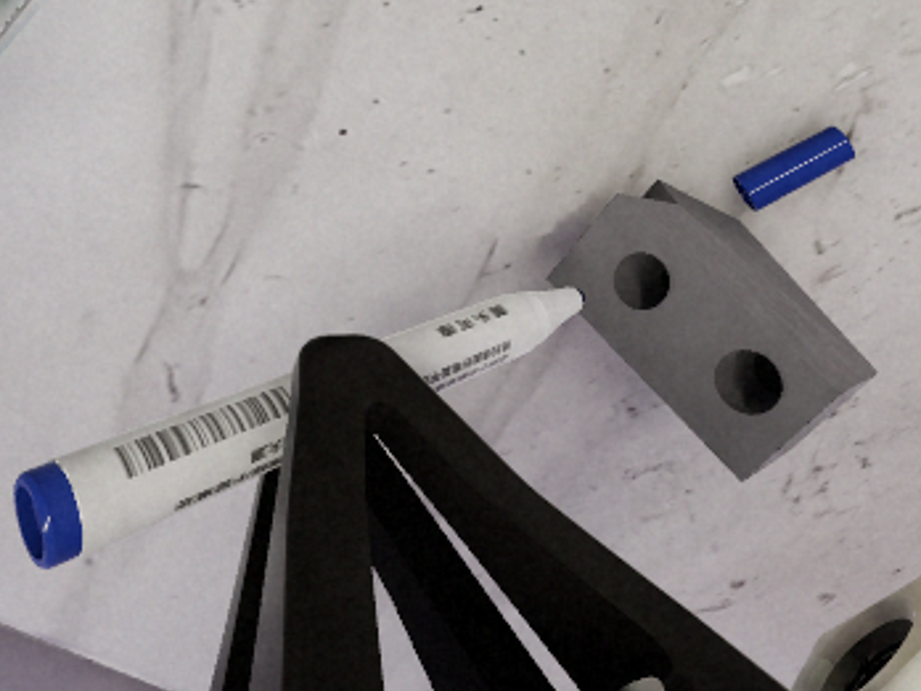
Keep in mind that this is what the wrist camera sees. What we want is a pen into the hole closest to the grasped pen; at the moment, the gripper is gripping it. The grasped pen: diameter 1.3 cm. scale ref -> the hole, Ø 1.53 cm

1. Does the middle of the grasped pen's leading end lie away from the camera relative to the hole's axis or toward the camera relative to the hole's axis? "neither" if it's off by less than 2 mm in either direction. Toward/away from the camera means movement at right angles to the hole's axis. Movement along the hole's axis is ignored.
neither
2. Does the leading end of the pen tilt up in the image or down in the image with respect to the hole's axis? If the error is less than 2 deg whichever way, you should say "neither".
Up
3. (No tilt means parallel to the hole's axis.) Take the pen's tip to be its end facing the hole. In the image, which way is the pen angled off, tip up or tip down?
Tip up
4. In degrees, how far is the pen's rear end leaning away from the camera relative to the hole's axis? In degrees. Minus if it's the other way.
7.5
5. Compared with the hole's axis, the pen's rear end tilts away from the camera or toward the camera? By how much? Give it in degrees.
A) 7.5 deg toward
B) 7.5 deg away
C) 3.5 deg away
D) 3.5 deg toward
B
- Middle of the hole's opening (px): x=640, y=281
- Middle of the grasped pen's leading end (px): x=583, y=295
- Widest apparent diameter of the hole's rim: 59 px
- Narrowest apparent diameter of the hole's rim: 55 px
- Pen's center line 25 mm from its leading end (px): x=520, y=321
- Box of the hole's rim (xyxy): [613, 252, 669, 310]
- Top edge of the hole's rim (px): x=638, y=252
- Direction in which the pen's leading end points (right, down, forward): [0.74, -0.14, 0.66]
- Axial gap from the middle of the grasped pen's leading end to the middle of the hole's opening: 31.3 mm
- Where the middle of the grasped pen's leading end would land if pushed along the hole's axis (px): x=636, y=292
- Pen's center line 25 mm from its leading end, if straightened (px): x=530, y=297
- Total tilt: 13.7 deg
